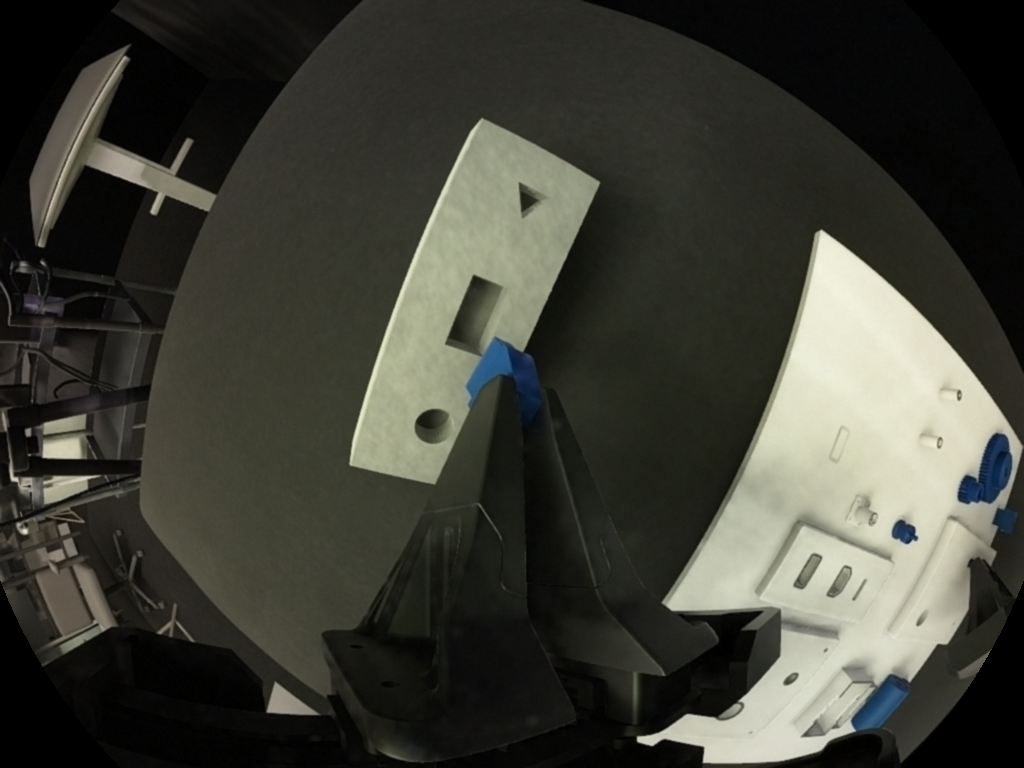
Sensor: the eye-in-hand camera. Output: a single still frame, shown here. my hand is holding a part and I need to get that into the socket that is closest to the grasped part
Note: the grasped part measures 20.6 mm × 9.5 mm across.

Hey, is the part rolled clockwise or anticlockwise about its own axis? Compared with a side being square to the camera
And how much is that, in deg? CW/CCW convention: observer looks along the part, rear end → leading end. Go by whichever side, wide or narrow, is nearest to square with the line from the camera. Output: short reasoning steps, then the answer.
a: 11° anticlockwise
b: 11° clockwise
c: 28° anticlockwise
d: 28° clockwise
Across its leading end, its midline runs from x=473, y=389 to x=503, y=340
Square to the camera, that would run from x=464, y=382 to x=512, y=348
So it's rolled about 28° anticlockwise
Answer: c
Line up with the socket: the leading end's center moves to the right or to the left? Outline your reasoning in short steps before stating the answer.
Leading end at x=488, y=365, socket at x=478, y=317
Gap along the axis ≈ 23.4 mm
Pushed straight in, it lands at x=473, y=343
Its miss has a component of 6.4 px to the left
Scale that way ≈ 2.76 px/mm
Offset = 6.4 / 2.76 = 2.3 mm
Answer: Right
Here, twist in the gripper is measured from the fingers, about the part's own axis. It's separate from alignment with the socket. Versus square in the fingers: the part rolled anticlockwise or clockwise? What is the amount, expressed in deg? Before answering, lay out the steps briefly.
Across its leading end, its midline runs from x=473, y=389 to x=503, y=340
Square in the fingers, that would run from x=476, y=390 to x=500, y=339
So it's rolled about 5° clockwise
Answer: Clockwise, 5°
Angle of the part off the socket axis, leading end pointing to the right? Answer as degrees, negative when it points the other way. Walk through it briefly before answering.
Leading end at x=488, y=365
20 mm back along its center line: x=512, y=399
If it were straight, that would be at x=506, y=392
The difference has a component of 6.5 px to the right
At about 3.75 px/mm, that's 6.5 / 3.75 = 1.7 mm
Its rear end leans asin(1.7 / 20) = 5° that way, so its leading end points to the left
Answer: -5
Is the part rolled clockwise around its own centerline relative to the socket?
Yes
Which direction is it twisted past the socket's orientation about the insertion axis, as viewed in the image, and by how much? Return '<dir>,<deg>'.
clockwise,6
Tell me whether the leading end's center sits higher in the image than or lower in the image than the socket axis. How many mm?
Lower, 9.3 mm
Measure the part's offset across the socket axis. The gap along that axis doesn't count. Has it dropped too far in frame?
Yes
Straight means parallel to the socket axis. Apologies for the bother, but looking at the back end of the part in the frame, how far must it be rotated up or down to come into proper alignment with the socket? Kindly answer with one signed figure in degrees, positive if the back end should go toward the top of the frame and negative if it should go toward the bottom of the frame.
+7°
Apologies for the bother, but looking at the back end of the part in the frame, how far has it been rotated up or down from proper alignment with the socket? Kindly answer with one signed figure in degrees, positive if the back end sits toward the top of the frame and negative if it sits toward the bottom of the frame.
-7°
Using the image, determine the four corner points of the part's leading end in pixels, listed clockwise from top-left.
x=494, y=336, x=511, y=344, x=482, y=392, x=465, y=386
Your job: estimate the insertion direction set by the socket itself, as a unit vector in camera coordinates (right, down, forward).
[-0.29, -0.39, 0.88]
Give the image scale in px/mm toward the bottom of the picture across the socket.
2.7
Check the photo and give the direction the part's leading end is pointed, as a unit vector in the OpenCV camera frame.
[-0.37, -0.49, 0.79]
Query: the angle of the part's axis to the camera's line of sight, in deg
33°
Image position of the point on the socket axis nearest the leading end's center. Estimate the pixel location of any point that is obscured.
x=495, y=335
